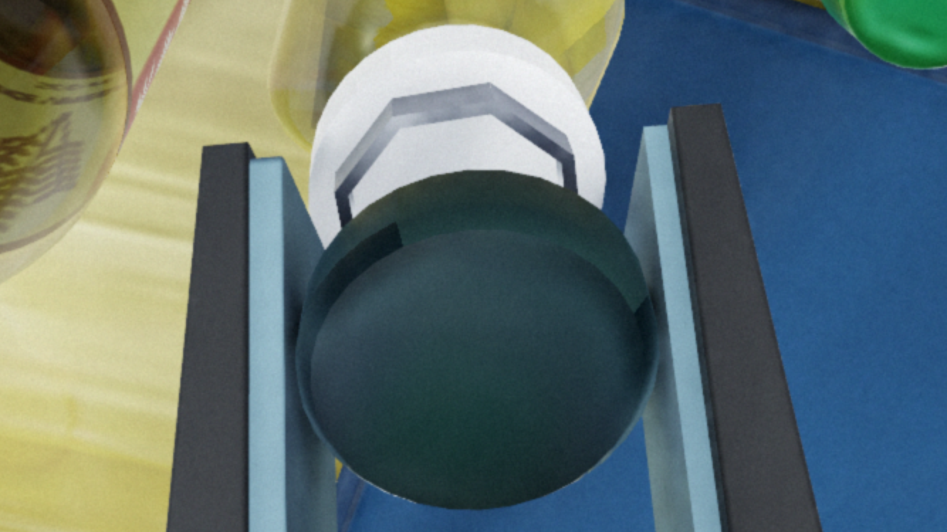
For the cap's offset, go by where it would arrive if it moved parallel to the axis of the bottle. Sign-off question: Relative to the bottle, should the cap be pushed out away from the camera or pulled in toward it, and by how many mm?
In toward the camera, 2 mm
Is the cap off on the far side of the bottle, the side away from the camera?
Yes
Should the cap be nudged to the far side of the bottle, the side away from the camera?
No
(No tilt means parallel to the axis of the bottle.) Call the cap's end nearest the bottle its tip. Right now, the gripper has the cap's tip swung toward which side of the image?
Right
